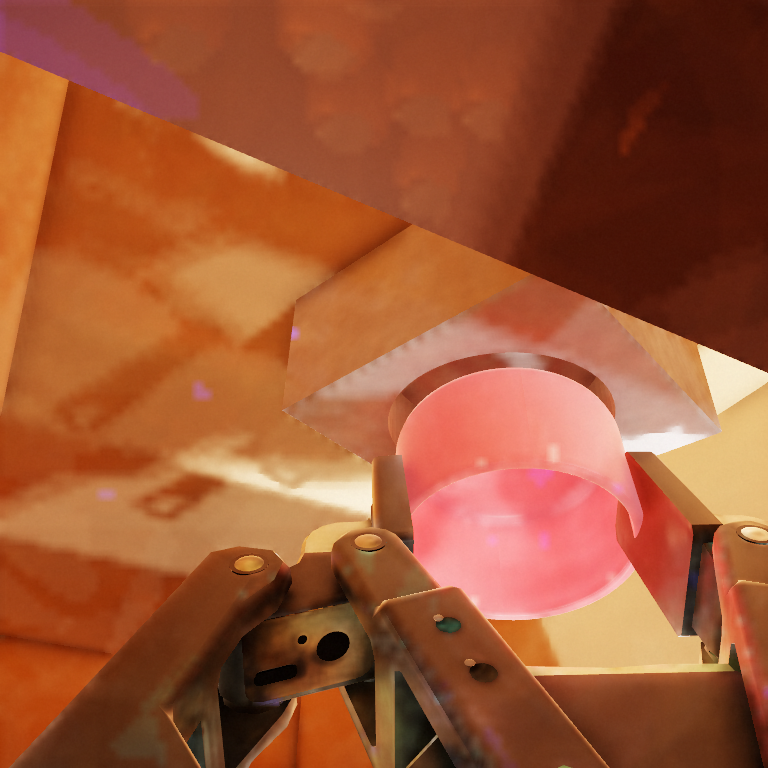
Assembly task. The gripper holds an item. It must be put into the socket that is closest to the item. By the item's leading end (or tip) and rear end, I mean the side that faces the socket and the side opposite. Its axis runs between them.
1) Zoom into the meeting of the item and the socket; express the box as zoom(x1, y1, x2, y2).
zoom(250, 260, 680, 690)
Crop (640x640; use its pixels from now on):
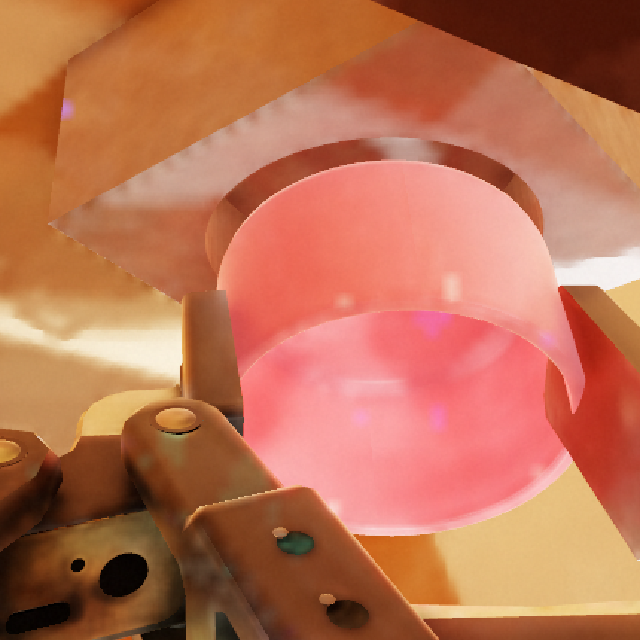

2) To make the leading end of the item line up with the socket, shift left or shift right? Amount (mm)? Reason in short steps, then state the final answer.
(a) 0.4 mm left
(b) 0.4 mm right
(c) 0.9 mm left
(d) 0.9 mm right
Leading end at (380, 276), socket at (371, 244)
Gap along the axis ≈ 6.6 mm
Pushed straight in, it lands at (377, 242)
Its miss has a component of 5.6 px right
Scale that way ≈ 6.1 px/mm
Offset = 5.6 / 6.1 = 0.9 mm
Answer: c

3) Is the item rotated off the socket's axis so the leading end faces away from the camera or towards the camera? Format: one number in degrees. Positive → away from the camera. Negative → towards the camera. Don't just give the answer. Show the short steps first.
Leading end at (380, 276)
30 mm back along its center line: (396, 425)
If it were straight, that would be at (395, 449)
The difference has a component of 19.3 px towards the camera
At about 2.97 px/mm, that's 19.3 / 2.97 = 6.5 mm
Its rear end leans asin(6.5 / 30) = 13° that way, so its leading end points away from the camera
Answer: 13
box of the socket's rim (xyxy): [205, 137, 543, 328]
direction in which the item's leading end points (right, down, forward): [0.04, -0.65, 0.76]
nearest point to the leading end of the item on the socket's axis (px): (374, 277)
